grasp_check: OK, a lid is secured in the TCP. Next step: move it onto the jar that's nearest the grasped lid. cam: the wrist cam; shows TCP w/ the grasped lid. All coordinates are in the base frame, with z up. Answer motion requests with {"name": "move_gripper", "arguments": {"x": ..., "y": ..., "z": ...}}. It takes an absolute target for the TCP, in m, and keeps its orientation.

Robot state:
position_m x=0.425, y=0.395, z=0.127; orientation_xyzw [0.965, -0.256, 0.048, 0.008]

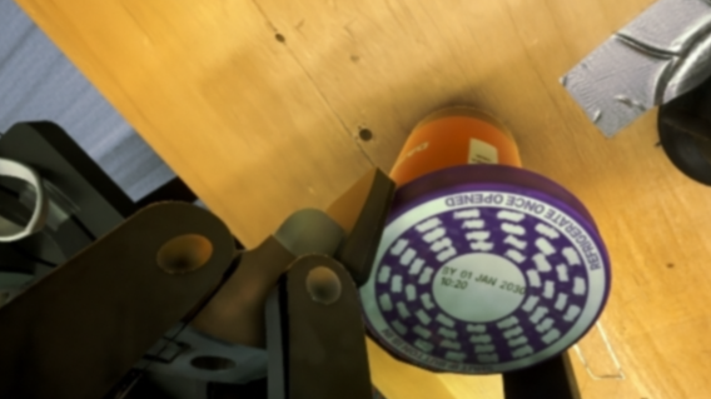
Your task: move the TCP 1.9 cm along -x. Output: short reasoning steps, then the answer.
Now at x=0.425, y=0.395, z=0.127
Move by x=-0.019, y=0.000, z=0.000
x: 0.425 - 0.019 = 0.406
y: 0.395 + 0.000 = 0.395
z: 0.127 + 0.000 = 0.127
Answer: {"name": "move_gripper", "arguments": {"x": 0.406, "y": 0.395, "z": 0.127}}
